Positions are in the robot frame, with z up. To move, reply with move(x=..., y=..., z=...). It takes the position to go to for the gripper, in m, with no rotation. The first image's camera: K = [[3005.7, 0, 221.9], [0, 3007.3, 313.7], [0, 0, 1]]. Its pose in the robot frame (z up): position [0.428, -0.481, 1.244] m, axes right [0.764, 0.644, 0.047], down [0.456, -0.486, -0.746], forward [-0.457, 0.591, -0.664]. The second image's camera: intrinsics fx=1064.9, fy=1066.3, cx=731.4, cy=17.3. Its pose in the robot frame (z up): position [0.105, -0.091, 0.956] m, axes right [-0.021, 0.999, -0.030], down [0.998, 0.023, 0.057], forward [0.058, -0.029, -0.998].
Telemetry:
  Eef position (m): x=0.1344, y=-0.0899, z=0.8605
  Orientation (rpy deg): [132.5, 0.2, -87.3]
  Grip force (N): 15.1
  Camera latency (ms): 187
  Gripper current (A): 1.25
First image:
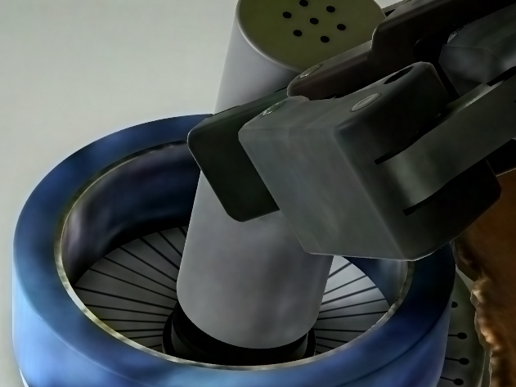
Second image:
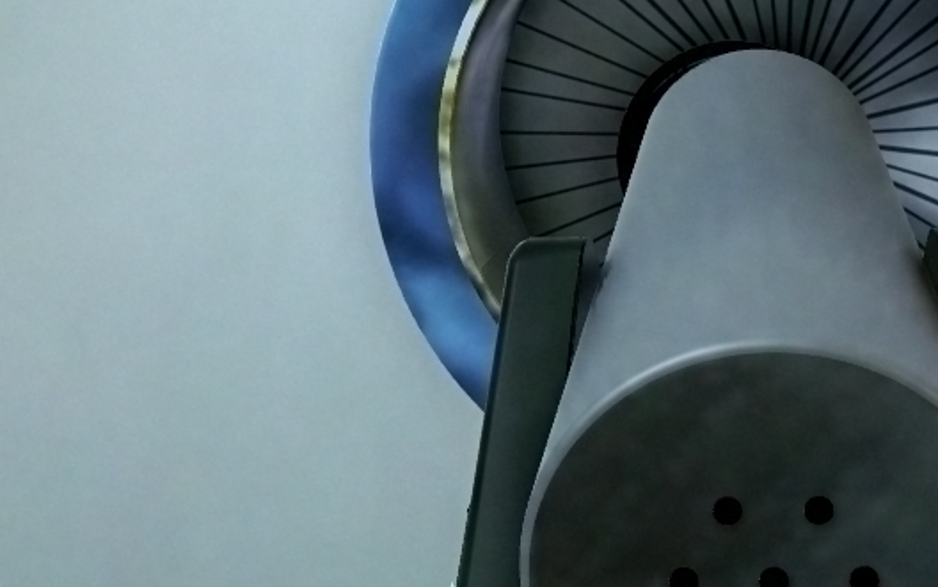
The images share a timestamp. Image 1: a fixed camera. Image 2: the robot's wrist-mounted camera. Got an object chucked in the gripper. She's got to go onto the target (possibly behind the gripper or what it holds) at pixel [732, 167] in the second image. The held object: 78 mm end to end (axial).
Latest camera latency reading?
187 ms
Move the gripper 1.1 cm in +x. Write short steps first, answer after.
Now at x=0.1344, y=-0.0899, z=0.8605
Move by x=0.0110, y=0.0000, z=0.0000
x: 0.1344 + 0.0110 = 0.1454
y: -0.0899 + 0.0000 = -0.0899
z: 0.8605 + 0.0000 = 0.8605
Answer: move(x=0.1454, y=-0.0899, z=0.8605)
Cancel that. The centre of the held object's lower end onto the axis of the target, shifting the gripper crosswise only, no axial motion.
move(x=0.1355, y=-0.0935, z=0.8605)
